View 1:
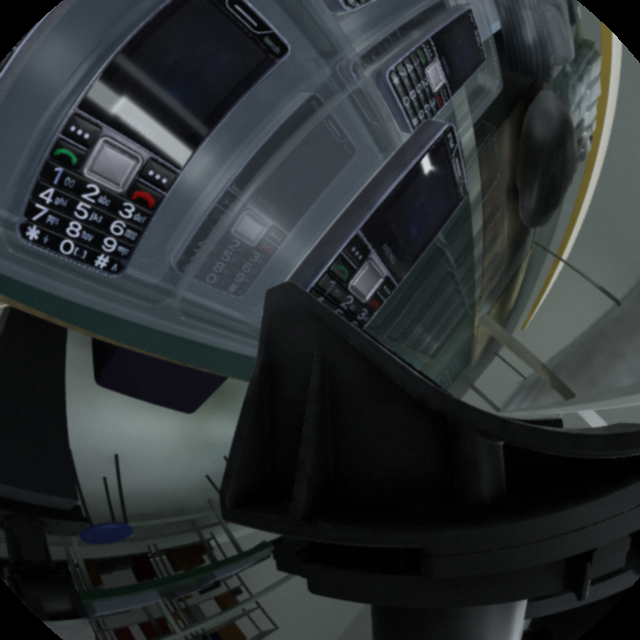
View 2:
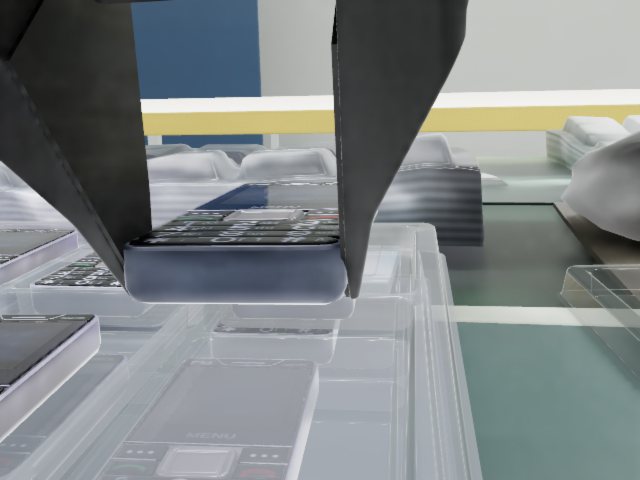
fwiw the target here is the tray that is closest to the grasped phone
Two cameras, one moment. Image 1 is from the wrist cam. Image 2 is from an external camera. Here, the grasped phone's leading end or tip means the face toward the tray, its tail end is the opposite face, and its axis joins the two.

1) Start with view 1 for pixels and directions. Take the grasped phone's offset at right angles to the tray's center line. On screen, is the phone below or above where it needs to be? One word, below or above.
above
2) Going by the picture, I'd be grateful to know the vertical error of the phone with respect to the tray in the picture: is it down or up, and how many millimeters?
Up, 12.4 mm
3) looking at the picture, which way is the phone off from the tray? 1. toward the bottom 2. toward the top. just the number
2
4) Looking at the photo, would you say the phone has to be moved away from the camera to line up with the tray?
No
